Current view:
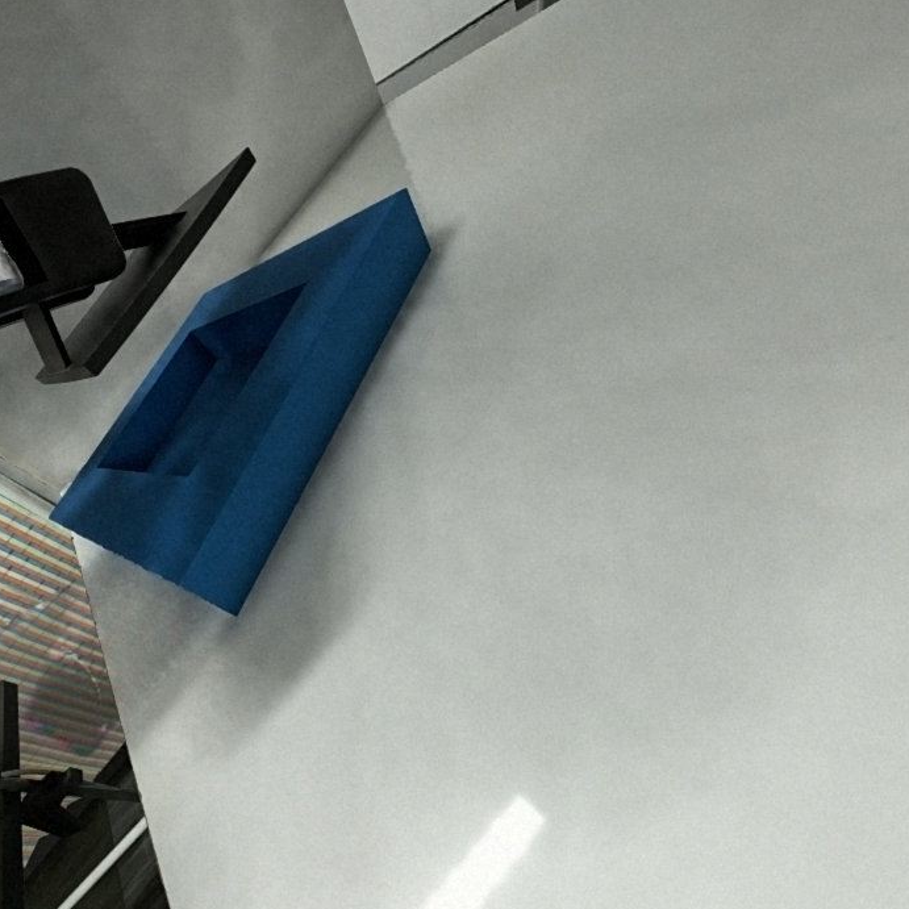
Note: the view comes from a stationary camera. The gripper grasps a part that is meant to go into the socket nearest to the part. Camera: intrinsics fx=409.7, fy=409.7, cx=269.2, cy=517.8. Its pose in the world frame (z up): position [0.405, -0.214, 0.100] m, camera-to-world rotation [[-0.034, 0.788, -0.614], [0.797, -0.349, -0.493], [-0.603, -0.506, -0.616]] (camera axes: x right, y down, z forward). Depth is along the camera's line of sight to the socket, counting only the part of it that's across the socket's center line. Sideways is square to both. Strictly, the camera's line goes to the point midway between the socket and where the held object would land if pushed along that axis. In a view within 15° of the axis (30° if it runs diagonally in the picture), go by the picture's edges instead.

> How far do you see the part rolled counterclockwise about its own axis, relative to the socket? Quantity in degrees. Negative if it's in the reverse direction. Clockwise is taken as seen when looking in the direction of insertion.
-6
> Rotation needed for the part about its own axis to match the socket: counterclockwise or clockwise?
counterclockwise
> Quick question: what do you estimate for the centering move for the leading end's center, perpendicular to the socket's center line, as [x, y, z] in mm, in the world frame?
[7.9, -4.9, 0.0]
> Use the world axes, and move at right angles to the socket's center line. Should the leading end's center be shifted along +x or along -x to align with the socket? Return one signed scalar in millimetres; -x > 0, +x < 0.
-8
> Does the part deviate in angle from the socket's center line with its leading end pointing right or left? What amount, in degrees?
right, 1°
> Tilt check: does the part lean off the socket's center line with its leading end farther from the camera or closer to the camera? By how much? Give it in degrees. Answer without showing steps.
0°
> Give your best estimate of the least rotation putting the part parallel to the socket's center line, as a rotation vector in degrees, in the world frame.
[-1, -1, 0]
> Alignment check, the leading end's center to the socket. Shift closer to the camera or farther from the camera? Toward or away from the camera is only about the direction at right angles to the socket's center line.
closer
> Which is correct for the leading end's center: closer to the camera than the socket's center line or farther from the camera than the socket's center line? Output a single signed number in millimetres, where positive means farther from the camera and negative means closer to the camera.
4
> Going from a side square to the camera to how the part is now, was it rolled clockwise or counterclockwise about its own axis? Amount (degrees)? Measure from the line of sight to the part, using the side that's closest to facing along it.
counterclockwise, 23°
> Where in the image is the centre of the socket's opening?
(189, 385)
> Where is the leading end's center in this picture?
(136, 294)
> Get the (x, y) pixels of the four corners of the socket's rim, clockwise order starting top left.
(190, 330), (308, 281), (188, 477), (96, 467)
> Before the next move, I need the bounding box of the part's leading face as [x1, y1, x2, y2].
[46, 164, 260, 387]
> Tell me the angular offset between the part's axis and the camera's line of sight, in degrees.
83°
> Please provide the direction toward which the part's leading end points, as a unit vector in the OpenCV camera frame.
[0.61, 0.49, 0.62]
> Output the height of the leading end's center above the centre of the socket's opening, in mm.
28 mm
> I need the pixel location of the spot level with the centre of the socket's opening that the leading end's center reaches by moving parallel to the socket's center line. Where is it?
(203, 364)
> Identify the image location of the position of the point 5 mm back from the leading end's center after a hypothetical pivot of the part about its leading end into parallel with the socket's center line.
(122, 279)
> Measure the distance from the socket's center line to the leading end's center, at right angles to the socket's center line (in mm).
9 mm
